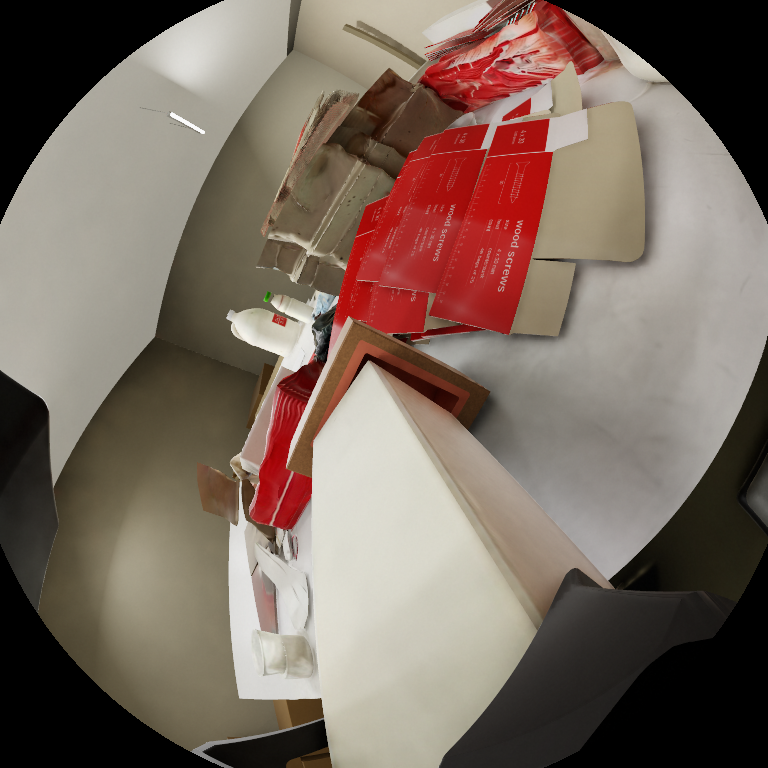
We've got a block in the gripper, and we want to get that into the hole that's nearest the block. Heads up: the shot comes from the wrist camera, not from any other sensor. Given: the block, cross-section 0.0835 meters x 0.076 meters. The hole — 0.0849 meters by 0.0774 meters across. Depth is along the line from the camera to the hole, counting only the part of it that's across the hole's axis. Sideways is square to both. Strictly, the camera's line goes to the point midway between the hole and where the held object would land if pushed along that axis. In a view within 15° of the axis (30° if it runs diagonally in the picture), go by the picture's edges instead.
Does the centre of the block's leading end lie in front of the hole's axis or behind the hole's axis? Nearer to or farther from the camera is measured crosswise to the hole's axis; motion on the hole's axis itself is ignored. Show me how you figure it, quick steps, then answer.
Leading end at (384, 428), hole at (392, 420)
Gap along the axis ≈ 0.9 mm
Pushed straight in, it lands at (384, 427)
Its miss has a component of 3.5 px away from the viewer
Scale that way ≈ 1.13 px/mm
Offset = 3.5 / 1.13 = 3.1 mm
=> Behind
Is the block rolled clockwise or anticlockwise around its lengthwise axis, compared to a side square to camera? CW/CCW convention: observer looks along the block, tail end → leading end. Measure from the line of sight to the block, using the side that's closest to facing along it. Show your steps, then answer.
Across its leading end, its midline runs from (357, 463) to (413, 388)
Square to the camera, that would run from (339, 447) to (429, 408)
So it's rolled about 33° anticlockwise
=> Anticlockwise
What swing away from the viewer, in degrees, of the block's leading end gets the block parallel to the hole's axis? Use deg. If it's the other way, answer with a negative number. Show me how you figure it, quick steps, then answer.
If it were straight, the block would be seen about 29° from end-on
It's seen about 30° from end-on
Its tail end leans 30 - 29 = 1° away from the viewer, so its leading end points toward the viewer
=> 1
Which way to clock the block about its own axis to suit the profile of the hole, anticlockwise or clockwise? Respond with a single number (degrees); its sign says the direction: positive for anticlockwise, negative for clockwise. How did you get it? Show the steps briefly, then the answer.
Across its leading end, its midline runs from (357, 463) to (413, 388)
Matched to the hole, that would run from (363, 466) to (407, 385)
So it's rolled about 8° clockwise
=> 8
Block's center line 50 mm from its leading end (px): (400, 464)
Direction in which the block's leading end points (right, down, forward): [-0.20, -0.31, 0.93]
